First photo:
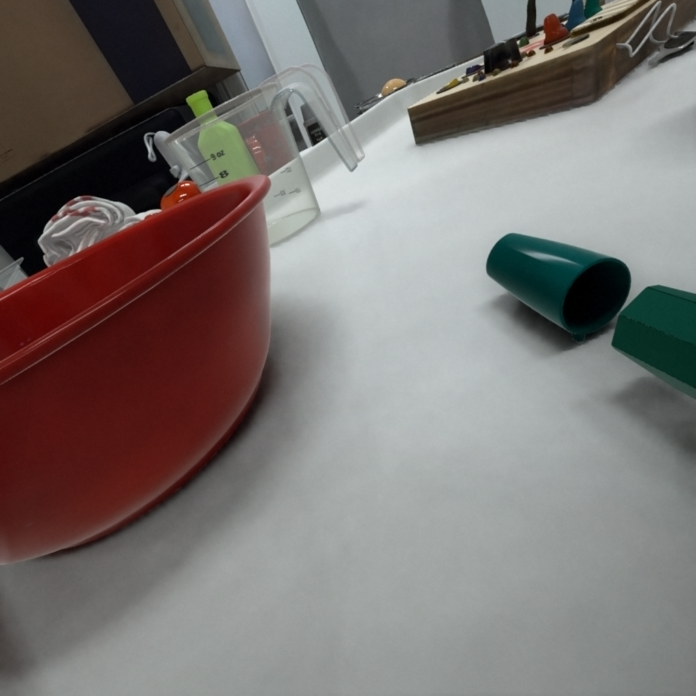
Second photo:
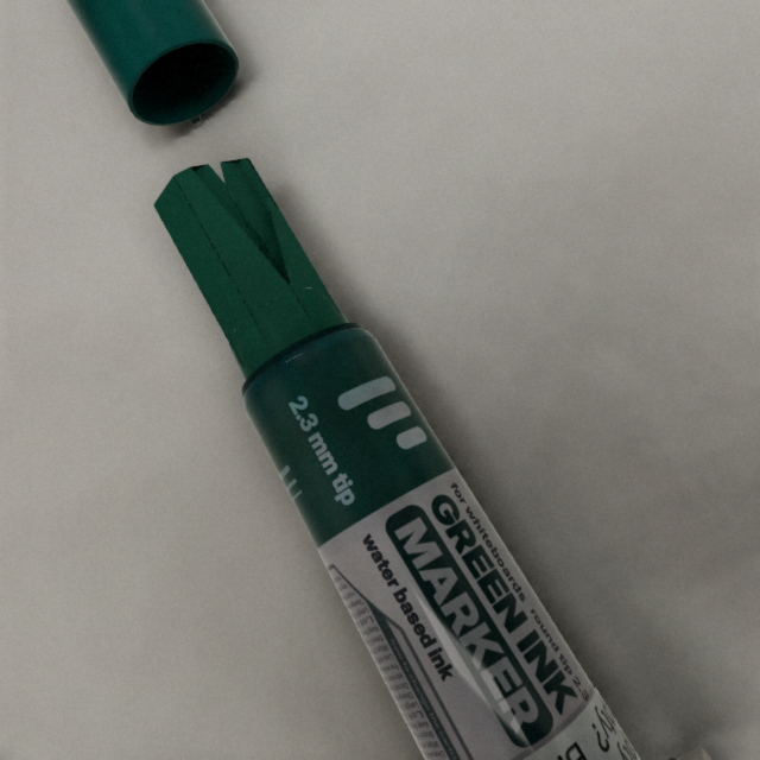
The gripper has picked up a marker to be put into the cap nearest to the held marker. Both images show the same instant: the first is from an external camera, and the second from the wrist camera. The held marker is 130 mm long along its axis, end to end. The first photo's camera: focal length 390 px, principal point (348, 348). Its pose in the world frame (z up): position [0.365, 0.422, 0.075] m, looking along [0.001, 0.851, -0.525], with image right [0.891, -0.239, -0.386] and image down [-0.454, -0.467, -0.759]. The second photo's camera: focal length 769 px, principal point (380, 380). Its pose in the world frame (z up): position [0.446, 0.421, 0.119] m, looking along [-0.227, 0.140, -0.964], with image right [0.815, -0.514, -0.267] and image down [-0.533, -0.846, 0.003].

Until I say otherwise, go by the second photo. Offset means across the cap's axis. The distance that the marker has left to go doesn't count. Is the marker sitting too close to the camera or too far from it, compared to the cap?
Too close

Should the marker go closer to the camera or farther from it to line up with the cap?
Farther

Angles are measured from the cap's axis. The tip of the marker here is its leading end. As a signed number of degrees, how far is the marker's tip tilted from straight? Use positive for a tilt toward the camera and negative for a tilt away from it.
-3°

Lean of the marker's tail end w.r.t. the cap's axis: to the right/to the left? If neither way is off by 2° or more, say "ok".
ok
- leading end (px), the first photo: (649, 323)
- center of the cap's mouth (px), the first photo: (595, 298)
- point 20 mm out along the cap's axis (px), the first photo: (681, 337)
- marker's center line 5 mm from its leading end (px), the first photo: (676, 334)
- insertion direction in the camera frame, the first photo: [-0.24, -0.46, 0.85]
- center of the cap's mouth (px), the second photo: (184, 85)
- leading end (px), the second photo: (206, 190)
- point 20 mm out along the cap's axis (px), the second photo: (250, 194)
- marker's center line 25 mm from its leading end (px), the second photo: (290, 338)
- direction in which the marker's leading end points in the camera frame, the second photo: [-0.50, -0.84, 0.19]
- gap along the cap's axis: 17.6 mm
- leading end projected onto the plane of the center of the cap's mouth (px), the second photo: (147, 91)
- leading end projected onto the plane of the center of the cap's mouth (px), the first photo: (577, 290)
